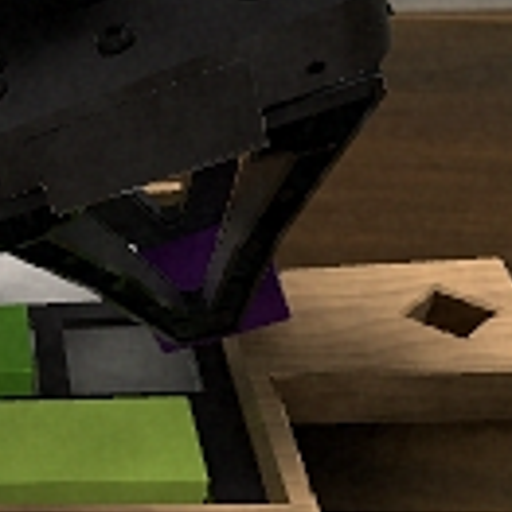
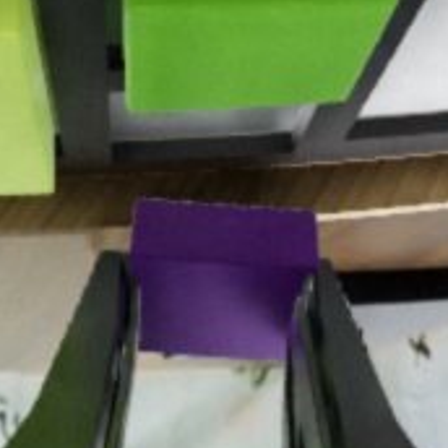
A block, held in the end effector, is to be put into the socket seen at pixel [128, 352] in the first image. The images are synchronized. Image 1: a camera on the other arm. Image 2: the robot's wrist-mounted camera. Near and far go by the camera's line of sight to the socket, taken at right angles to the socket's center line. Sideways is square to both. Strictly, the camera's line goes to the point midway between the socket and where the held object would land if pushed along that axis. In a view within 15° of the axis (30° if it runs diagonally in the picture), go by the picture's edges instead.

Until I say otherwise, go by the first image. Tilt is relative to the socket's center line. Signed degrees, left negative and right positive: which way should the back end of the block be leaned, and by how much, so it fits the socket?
+21°
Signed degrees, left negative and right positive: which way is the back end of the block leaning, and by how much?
-21°
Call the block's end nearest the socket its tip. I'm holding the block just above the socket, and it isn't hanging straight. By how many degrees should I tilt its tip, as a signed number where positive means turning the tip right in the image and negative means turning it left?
-21°
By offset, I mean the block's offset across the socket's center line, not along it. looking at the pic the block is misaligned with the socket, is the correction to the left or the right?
to the left
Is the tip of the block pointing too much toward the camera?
No
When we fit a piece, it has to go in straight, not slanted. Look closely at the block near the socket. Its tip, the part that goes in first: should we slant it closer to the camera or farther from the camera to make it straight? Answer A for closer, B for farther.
A
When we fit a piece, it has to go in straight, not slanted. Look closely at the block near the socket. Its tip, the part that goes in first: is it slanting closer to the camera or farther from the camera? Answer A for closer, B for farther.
B
